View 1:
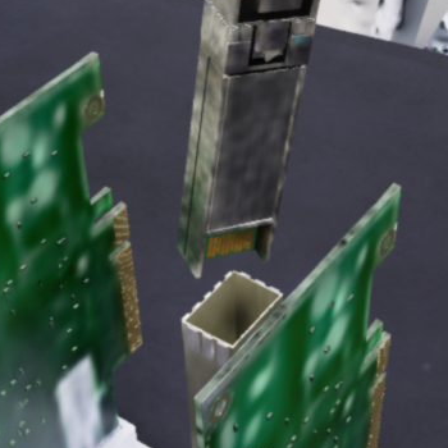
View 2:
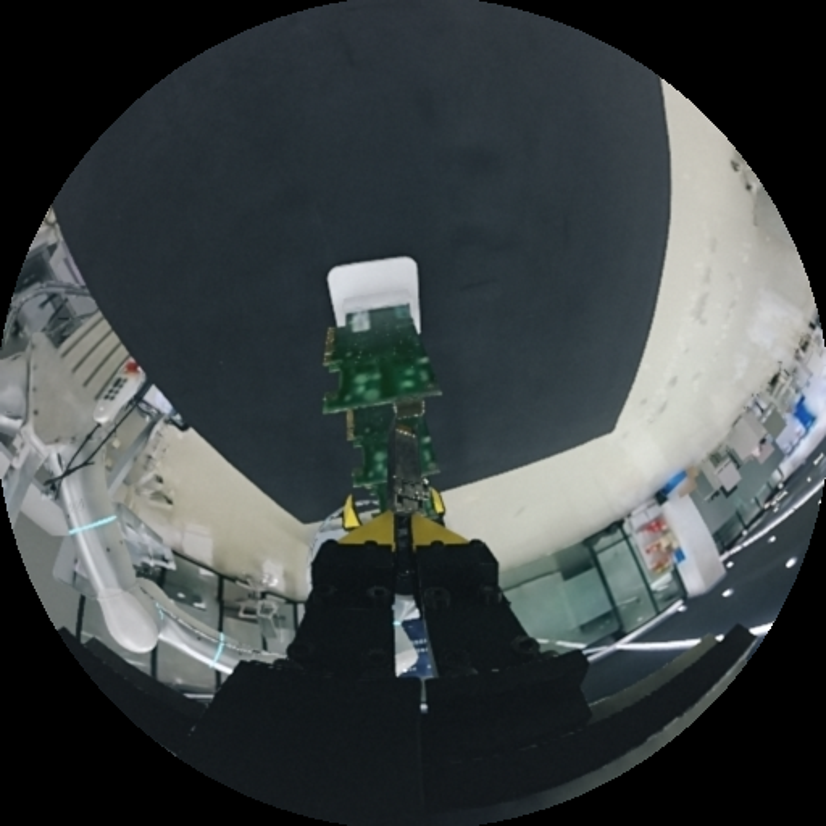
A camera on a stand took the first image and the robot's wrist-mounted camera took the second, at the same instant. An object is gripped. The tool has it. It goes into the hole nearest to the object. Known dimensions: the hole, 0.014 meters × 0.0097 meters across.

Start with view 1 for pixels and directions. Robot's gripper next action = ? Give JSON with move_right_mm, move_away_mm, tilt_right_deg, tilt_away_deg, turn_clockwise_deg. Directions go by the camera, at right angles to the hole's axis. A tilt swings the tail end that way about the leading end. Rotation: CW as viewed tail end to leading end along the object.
{"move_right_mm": 1.5, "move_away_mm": -7.1, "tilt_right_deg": -8, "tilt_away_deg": -2, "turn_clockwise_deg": -30}
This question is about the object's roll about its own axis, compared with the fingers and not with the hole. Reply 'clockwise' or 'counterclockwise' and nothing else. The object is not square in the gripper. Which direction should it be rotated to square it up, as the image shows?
counterclockwise
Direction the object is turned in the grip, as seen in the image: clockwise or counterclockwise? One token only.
clockwise
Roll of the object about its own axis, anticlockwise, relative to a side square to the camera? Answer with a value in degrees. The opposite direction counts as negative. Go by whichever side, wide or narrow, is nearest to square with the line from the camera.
30
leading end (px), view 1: (222, 258)
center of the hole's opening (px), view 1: (233, 308)
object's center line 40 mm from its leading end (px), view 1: (254, 53)
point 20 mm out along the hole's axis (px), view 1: (230, 219)
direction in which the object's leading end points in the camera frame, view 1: [-0.18, 0.73, 0.66]
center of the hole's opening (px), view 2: (409, 409)
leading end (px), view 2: (403, 424)
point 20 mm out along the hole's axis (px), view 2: (416, 438)
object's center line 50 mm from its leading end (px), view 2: (405, 506)
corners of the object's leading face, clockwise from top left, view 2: (394, 415), (418, 423), (411, 433), (388, 426)
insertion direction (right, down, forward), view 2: [-0.17, -0.69, 0.70]
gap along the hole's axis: 4.8 mm
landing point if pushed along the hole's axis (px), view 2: (401, 418)
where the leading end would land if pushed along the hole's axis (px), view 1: (223, 277)
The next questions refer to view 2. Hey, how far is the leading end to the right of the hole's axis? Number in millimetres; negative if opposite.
-5.2
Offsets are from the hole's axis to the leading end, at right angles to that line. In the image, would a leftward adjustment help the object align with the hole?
No
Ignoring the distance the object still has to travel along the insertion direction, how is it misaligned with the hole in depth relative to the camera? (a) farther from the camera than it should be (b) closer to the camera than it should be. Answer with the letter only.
a
